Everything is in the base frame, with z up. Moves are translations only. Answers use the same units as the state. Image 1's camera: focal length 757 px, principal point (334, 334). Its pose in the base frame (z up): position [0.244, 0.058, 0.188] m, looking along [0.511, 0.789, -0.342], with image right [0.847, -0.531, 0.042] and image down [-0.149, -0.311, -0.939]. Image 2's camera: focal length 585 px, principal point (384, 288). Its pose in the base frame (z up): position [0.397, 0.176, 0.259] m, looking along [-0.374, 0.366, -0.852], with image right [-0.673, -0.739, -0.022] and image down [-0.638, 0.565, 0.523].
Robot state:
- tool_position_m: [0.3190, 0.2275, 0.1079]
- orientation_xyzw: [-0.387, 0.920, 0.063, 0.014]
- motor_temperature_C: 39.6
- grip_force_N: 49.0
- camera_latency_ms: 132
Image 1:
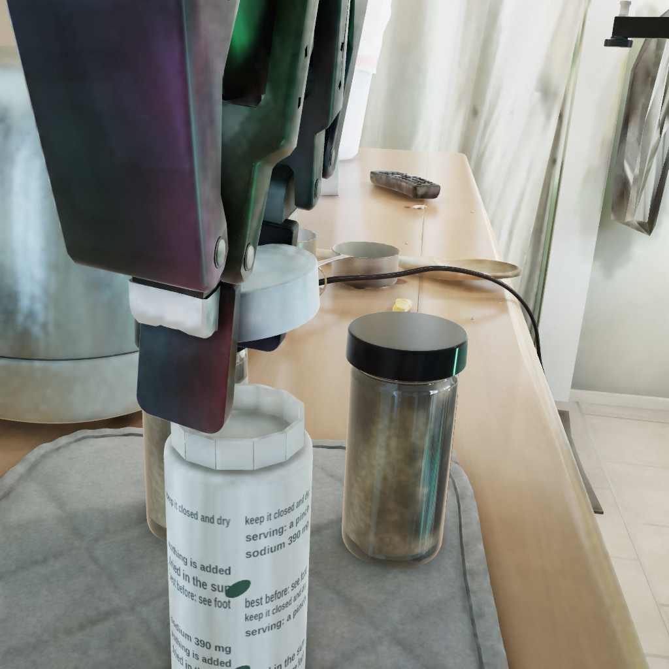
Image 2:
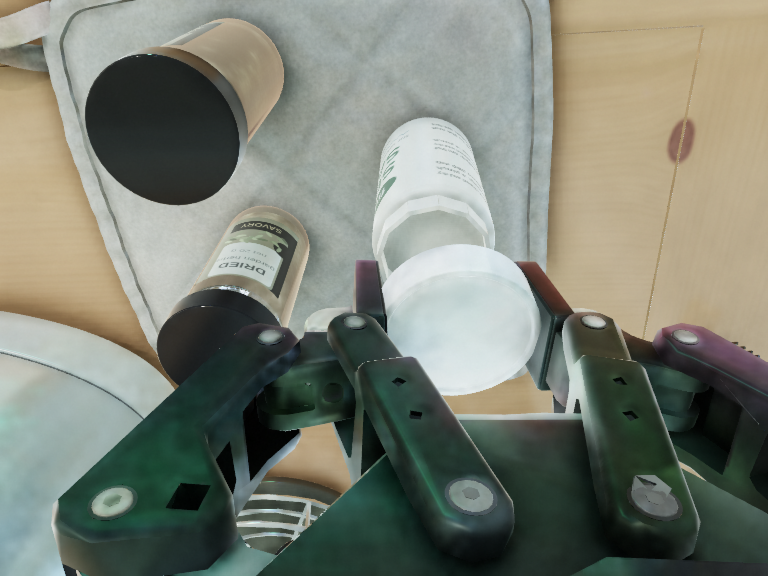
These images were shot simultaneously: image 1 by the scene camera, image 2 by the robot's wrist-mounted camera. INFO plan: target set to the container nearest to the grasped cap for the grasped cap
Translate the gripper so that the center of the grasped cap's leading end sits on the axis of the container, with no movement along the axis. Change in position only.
[0.0020, 0.0030, 0.0000]
